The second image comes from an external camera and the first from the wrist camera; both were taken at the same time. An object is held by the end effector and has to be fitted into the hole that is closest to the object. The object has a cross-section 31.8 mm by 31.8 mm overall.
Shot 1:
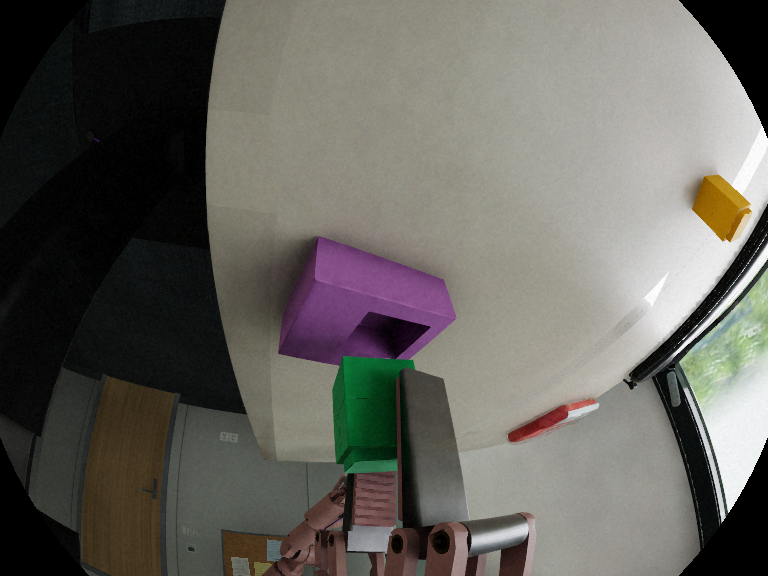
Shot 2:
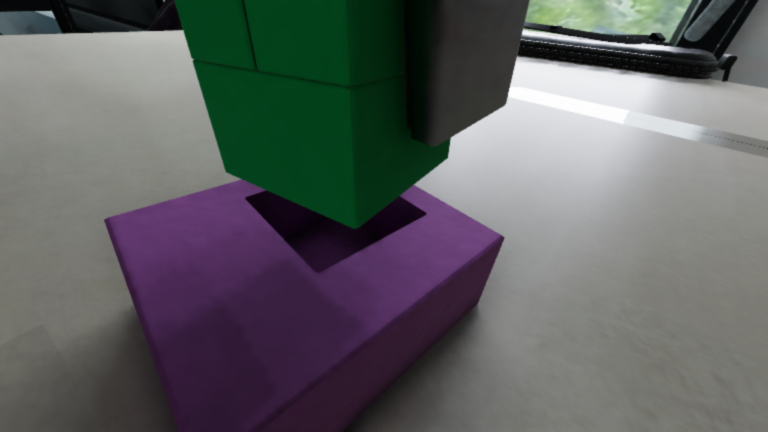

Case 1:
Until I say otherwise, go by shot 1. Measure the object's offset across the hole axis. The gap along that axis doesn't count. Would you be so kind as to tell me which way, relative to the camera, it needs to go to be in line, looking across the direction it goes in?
Toward the camera

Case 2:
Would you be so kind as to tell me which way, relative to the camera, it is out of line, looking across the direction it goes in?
Away from the camera

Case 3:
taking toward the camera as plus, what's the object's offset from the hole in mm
-5.1 mm

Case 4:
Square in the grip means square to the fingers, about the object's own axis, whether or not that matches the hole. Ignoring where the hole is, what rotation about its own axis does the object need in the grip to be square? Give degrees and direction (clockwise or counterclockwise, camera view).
14° clockwise

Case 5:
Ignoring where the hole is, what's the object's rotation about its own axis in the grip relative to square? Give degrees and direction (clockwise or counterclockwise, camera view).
14° counterclockwise

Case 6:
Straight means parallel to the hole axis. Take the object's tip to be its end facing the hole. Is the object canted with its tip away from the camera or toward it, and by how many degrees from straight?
Tip away from the camera, 4°

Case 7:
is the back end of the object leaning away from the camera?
no

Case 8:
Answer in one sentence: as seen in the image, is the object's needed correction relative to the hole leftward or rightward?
Its needed correction is rightward.

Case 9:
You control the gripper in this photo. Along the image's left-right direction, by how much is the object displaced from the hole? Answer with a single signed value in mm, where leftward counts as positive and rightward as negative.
+8.4 mm

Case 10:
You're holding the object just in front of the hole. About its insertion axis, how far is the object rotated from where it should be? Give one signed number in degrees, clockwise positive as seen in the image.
-13°

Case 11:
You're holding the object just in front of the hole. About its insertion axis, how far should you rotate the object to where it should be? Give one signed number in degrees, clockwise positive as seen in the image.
+13°
